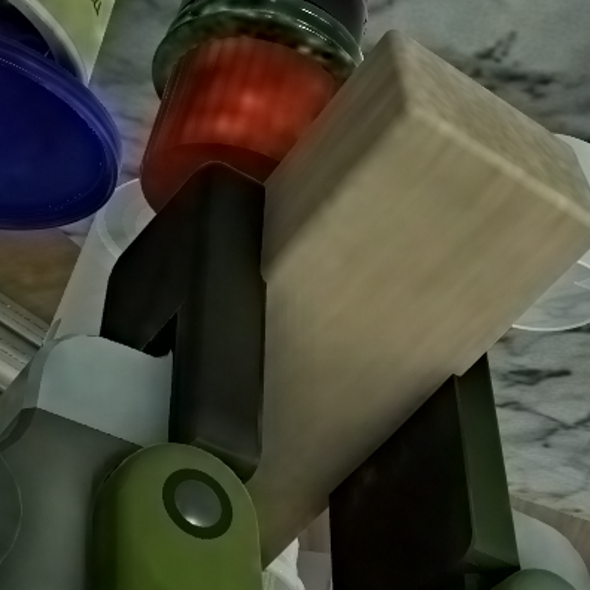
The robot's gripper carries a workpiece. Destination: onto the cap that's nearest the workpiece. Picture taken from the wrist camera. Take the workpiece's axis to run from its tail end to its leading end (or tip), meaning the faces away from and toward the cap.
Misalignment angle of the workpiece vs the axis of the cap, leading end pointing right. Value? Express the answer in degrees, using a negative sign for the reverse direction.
-8.8
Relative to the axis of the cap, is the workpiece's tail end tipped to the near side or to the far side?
Near side
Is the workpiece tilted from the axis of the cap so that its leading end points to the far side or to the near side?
Far side
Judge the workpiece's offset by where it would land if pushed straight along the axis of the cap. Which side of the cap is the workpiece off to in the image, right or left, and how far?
Right, 7.7 mm
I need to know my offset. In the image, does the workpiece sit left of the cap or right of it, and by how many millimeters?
Right of it, 7.7 mm
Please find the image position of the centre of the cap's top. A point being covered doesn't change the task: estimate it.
[232, 202]
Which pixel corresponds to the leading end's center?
[275, 324]
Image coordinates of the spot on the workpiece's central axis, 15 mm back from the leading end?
[282, 419]
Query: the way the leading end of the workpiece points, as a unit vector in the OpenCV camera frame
[-0.14, -0.62, 0.77]
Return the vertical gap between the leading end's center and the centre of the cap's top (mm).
15.8 mm
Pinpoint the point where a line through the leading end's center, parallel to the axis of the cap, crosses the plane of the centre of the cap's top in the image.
[297, 211]
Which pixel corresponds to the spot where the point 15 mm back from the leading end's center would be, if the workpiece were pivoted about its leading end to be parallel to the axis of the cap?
[253, 445]
